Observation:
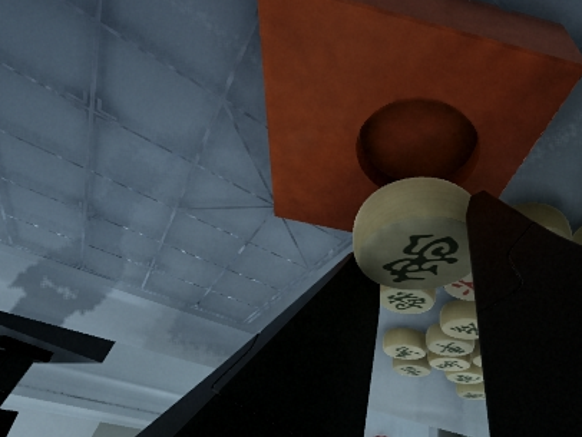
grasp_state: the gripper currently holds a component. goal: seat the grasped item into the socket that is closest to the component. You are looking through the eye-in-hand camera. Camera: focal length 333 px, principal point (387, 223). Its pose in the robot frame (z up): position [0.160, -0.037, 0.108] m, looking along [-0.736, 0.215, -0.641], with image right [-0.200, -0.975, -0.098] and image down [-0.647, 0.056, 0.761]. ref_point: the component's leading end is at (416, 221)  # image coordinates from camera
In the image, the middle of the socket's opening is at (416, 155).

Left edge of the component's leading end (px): (356, 223)
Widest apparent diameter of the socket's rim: 124 px
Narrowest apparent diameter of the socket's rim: 100 px
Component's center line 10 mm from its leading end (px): (420, 248)
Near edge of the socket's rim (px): (419, 97)
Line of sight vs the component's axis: 49°
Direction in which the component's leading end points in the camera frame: [-0.03, -0.75, 0.66]
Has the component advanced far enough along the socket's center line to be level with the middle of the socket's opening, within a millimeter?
No
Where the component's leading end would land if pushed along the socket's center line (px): (419, 178)
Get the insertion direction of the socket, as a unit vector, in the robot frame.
[0.00, 0.00, -1.00]
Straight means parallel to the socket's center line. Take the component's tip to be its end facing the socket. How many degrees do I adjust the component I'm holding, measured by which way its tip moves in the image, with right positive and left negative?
7°
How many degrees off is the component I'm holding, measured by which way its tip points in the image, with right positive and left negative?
-7°
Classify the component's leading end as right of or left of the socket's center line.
Right
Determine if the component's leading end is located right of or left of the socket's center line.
Right
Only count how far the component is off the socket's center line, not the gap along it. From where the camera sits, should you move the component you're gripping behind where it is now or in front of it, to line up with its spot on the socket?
In front
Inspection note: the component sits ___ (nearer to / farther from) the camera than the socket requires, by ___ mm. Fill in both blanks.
Farther from, 9 mm
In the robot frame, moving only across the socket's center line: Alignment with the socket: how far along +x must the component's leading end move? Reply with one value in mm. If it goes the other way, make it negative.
10
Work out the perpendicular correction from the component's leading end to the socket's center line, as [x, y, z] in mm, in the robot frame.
[9.5, -0.5, 0.0]
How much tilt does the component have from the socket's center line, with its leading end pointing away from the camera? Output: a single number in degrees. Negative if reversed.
1
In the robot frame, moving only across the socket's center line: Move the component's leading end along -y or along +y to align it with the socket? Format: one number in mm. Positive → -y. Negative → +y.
0
